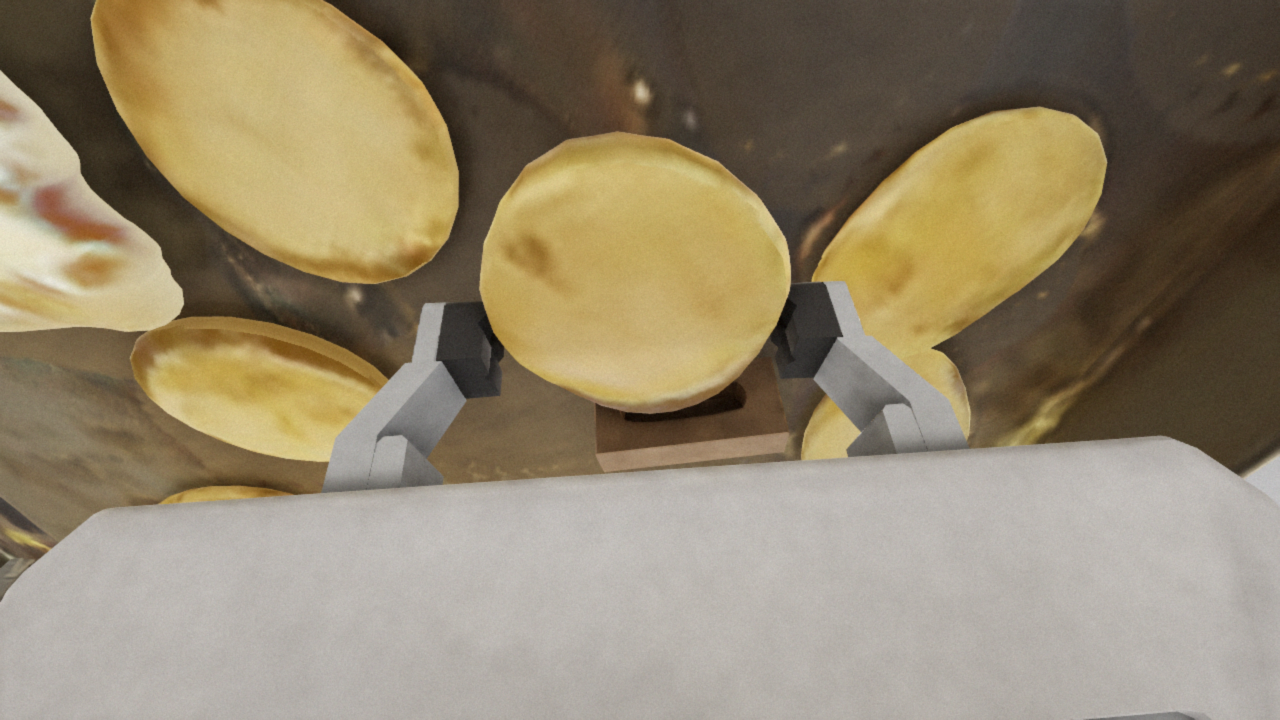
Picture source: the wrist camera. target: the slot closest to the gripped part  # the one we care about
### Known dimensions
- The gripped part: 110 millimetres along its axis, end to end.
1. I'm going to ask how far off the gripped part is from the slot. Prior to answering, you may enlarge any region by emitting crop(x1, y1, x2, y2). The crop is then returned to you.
crop(320, 0, 980, 660)
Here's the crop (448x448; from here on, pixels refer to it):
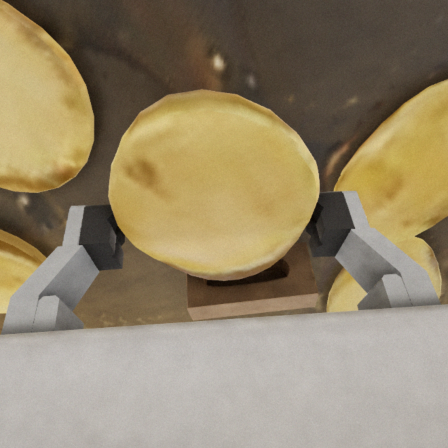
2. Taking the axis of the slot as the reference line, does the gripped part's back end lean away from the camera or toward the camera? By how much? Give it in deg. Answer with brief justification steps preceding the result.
If it were straight, the gripped part would be seen about 27° from end-on
It's seen about 21° from end-on
Its back end leans 27 - 21 = 6° toward the camera, so its leading end points away from the camera
Final answer: 6° toward
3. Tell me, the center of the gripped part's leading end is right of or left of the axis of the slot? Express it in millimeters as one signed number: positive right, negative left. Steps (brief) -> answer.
Leading end at (231, 274), slot at (245, 272)
Gap along the axis ≈ 1.3 mm
Pushed straight in, it lands at (231, 275)
Its miss has a component of 14.2 px left
Scale that way ≈ 2.0 px/mm
Offset = 14.2 / 2.0 = 7.1 mm
Final answer: -7.1
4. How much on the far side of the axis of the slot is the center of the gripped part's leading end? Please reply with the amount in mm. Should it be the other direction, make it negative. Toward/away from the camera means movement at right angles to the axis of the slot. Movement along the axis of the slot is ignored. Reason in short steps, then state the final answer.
Leading end at (231, 274), slot at (245, 272)
Gap along the axis ≈ 1.3 mm
Pushed straight in, it lands at (231, 275)
Its miss has a component of 0.8 px toward the camera
Scale that way ≈ 1.78 px/mm
Offset = 0.8 / 1.78 = 0.4 mm
Final answer: -0.4
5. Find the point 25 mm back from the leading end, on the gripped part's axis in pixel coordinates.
(227, 254)
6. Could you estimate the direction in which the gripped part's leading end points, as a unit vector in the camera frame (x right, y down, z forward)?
[0.11, 0.43, 0.90]
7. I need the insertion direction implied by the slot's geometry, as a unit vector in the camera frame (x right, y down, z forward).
[0.12, 0.53, 0.84]
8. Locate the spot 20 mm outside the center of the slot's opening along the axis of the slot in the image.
(243, 252)
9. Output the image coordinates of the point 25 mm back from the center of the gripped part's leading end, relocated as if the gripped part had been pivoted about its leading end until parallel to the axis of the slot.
(226, 248)
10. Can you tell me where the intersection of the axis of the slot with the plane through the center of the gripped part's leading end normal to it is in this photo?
(245, 271)
